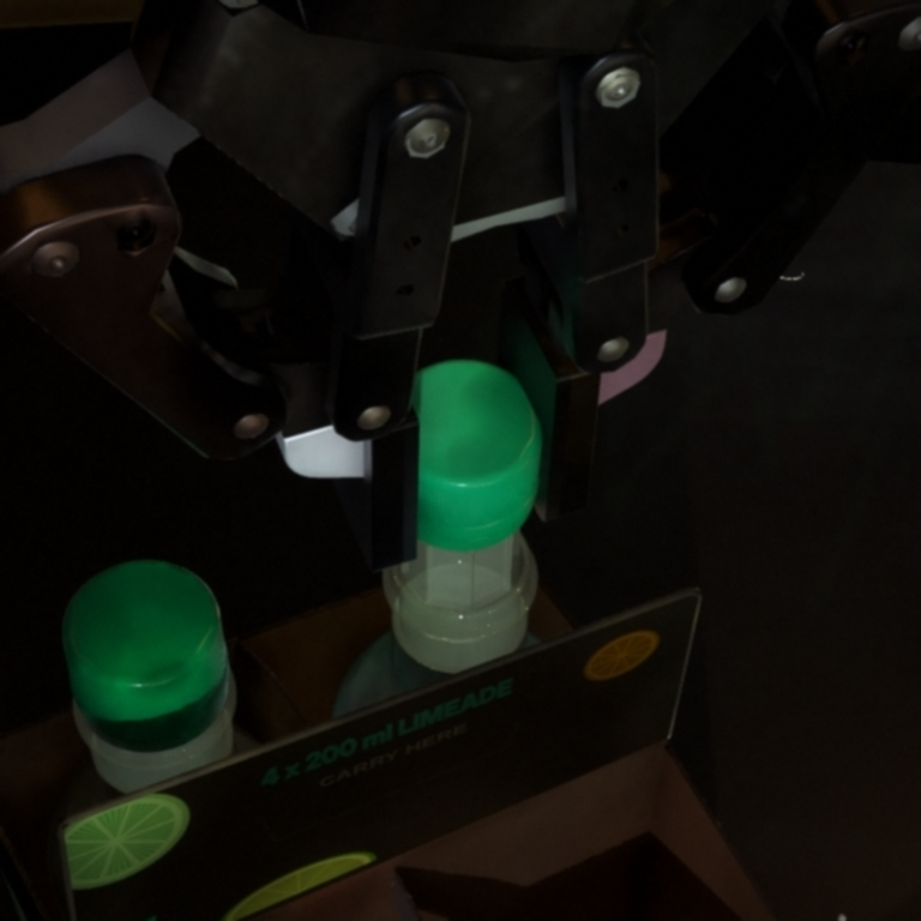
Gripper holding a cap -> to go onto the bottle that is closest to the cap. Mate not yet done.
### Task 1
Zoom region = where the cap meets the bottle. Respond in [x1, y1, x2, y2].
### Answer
[300, 350, 570, 620]
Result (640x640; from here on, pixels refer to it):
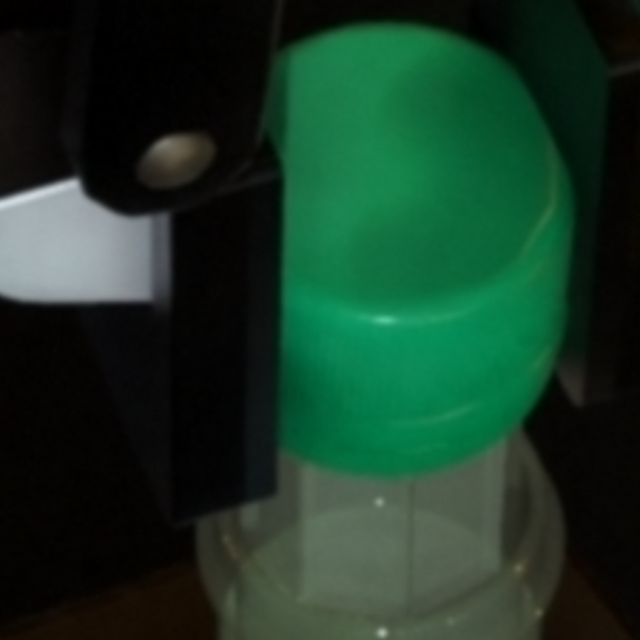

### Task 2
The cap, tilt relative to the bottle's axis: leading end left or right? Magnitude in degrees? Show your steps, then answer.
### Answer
Leading end at (381, 325)
10 mm back along its center line: (385, 246)
If it were straight, that would be at (382, 234)
The difference has a component of 3.4 px right
At about 14.86 px/mm, that's 3.4 / 14.86 = 0.2 mm
Its top leans asin(0.2 / 10) = 1° that way, so its leading end points left
Answer: left, 1 degree

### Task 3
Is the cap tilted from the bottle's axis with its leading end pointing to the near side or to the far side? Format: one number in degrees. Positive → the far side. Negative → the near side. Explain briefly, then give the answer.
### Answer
If it were straight, the cap would be seen about 38° from end-on
It's seen about 33° from end-on
Its top leans 38 - 33 = 5° to the near side, so its leading end points to the far side
Answer: +5

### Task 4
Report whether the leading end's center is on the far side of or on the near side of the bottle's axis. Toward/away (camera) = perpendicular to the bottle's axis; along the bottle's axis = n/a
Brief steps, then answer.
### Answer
Leading end at (381, 325), bottle at (382, 370)
Gap along the axis ≈ 4.0 mm
Pushed straight on, it lands at (380, 361)
Its miss has a component of 8.2 px to the far side
Scale that way ≈ 11.39 px/mm
Offset = 8.2 / 11.39 = 0.7 mm
Answer: far side
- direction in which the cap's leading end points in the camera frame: [-0.03, 0.55, 0.84]
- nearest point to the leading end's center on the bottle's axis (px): (383, 334)
